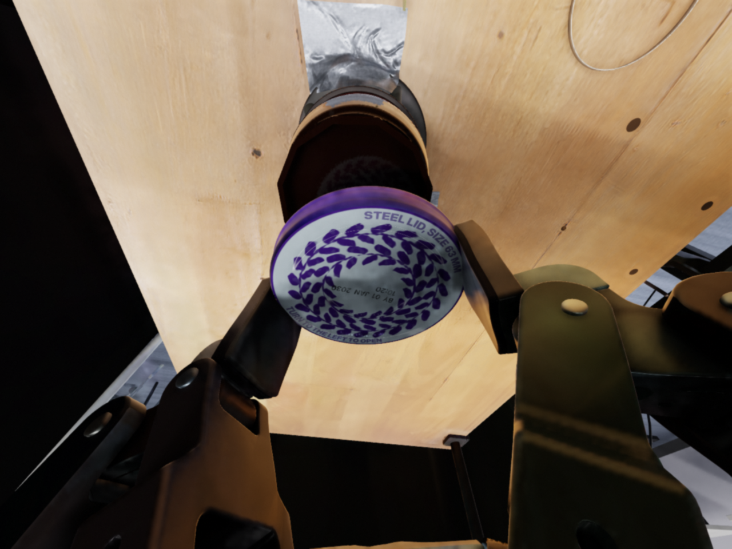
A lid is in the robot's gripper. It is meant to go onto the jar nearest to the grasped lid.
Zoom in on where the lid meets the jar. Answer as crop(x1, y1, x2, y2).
crop(120, 10, 540, 430)
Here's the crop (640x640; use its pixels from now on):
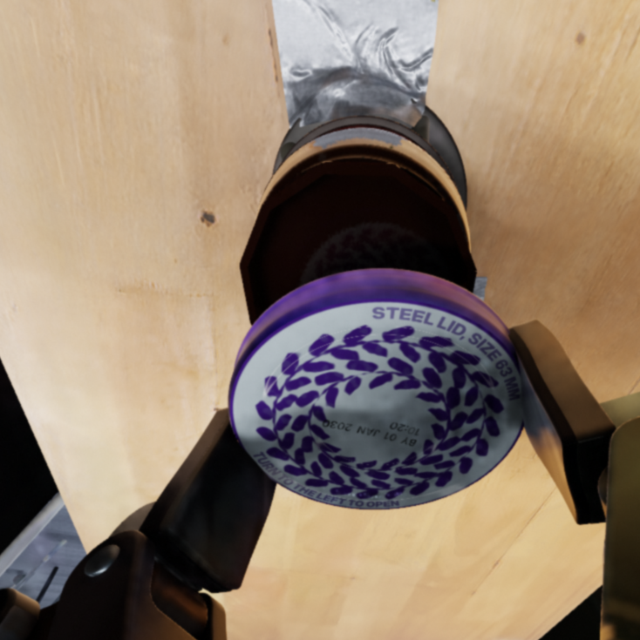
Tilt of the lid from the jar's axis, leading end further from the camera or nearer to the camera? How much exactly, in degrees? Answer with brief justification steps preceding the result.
If it were straight, the lid would be seen about 36° from end-on
It's seen about 43° from end-on
Its tail end leans 43 - 36 = 7° further from the camera, so its leading end points nearer to the camera
So: Nearer, 7°
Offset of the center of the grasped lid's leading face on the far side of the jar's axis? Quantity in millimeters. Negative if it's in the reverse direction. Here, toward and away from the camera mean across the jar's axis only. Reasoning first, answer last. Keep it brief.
Leading end at (378, 404), jar at (358, 298)
Gap along the axis ≈ 21.2 mm
Pushed straight on, it lands at (377, 360)
Its miss has a component of 60.2 px further from the camera
Scale that way ≈ 3.38 px/mm
Offset = 60.2 / 3.38 = 17.8 mm
So: 17.8
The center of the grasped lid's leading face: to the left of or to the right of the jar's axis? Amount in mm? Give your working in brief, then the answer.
Leading end at (378, 404), jar at (358, 298)
Gap along the axis ≈ 21.2 mm
Pushed straight on, it lands at (377, 360)
Its miss has a component of 21.6 px to the right
Scale that way ≈ 3.67 px/mm
Offset = 21.6 / 3.67 = 5.9 mm
So: Right, 5.9 mm
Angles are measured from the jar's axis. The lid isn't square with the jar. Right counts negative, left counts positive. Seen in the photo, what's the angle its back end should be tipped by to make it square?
2°
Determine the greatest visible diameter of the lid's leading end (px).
287 px
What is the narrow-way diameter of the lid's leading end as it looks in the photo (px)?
217 px
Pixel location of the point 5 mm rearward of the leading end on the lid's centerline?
(378, 418)
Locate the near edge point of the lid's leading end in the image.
(388, 266)
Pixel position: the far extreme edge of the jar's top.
(356, 394)
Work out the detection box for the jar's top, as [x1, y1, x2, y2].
[239, 162, 474, 392]
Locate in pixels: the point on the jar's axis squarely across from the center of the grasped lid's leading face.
(354, 335)
